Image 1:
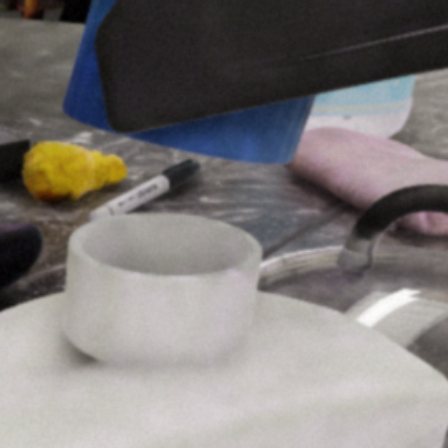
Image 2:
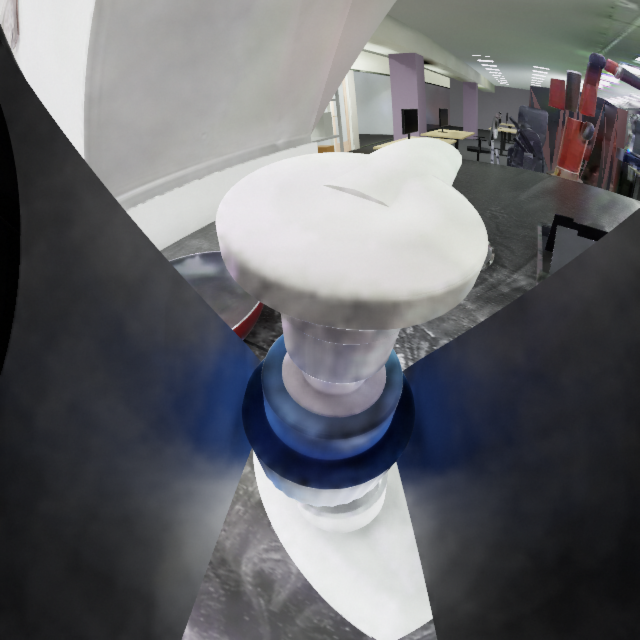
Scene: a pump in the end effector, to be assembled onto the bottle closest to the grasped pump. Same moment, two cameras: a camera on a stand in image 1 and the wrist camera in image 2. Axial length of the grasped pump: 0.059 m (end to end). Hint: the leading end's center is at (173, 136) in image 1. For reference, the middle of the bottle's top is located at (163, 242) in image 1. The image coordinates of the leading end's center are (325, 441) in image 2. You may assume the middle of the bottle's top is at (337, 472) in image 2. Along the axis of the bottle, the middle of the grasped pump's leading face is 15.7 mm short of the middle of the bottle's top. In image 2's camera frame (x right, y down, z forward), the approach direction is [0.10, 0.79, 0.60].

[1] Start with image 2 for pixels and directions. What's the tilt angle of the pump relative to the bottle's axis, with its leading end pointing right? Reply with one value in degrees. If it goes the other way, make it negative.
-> -6
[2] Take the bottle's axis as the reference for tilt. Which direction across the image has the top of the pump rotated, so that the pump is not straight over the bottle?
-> Right
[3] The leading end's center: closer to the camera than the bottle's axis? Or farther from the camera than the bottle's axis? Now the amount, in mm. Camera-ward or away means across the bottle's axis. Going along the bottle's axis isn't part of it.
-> Farther, 0.6 mm
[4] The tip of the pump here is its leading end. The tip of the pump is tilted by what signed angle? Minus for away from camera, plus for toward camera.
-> -13°
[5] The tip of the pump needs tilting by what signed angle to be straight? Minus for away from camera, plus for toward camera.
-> +13°
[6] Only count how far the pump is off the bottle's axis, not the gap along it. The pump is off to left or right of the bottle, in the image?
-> Left
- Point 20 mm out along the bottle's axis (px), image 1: (178, 100)
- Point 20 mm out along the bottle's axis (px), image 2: (331, 432)
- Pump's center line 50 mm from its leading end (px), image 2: (348, 266)
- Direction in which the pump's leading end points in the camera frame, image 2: [-0.03, 0.65, 0.76]
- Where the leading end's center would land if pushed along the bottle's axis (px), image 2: (330, 471)
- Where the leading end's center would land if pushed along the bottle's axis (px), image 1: (161, 247)
